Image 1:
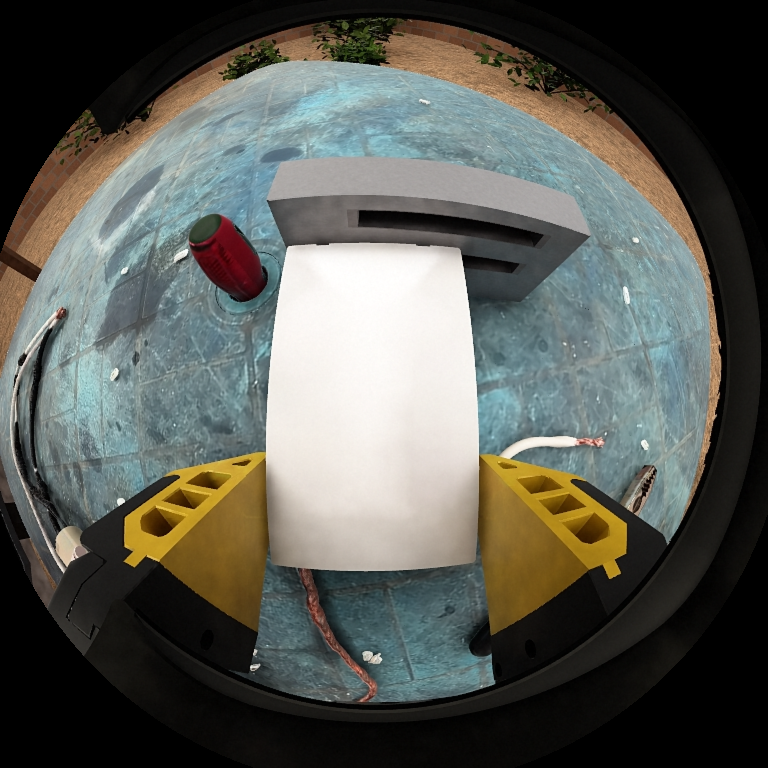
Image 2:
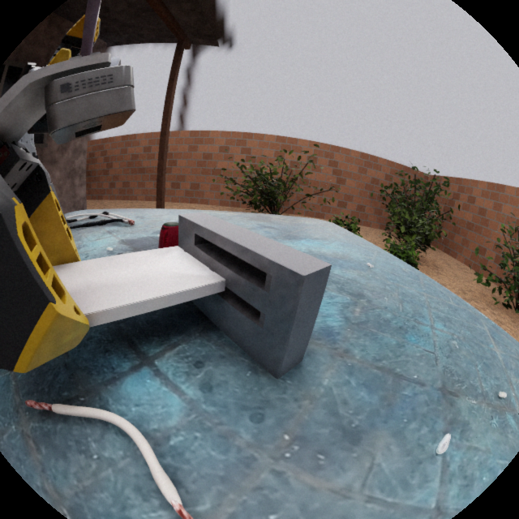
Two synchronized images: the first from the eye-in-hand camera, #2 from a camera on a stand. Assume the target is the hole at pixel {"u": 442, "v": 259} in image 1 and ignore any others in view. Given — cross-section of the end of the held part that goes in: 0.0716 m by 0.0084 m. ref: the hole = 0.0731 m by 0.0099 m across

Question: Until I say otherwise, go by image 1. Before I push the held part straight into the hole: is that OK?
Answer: No. Shift the held part 29.3 mm to the right and 10.2 mm away from the viewer. Then push it straight in.
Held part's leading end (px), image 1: (373, 247)
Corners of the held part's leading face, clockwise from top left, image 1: (287, 245), (459, 246), (455, 256), (291, 256)
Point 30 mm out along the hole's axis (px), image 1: (448, 320)
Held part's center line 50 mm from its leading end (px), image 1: (372, 362)
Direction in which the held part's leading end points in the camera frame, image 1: [-0.01, -0.98, 0.20]
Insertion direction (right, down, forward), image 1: [0.01, -0.98, 0.17]
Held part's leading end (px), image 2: (198, 264)
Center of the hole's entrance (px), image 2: (220, 289)
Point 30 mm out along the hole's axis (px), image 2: (178, 302)
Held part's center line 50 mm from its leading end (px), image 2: (131, 277)
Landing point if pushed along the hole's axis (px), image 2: (198, 264)
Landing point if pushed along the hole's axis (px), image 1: (373, 247)
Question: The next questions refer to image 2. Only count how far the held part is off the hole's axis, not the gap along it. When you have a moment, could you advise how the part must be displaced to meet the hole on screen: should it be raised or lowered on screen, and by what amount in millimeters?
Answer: Lowered, 20.6 mm
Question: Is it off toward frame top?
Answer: Yes
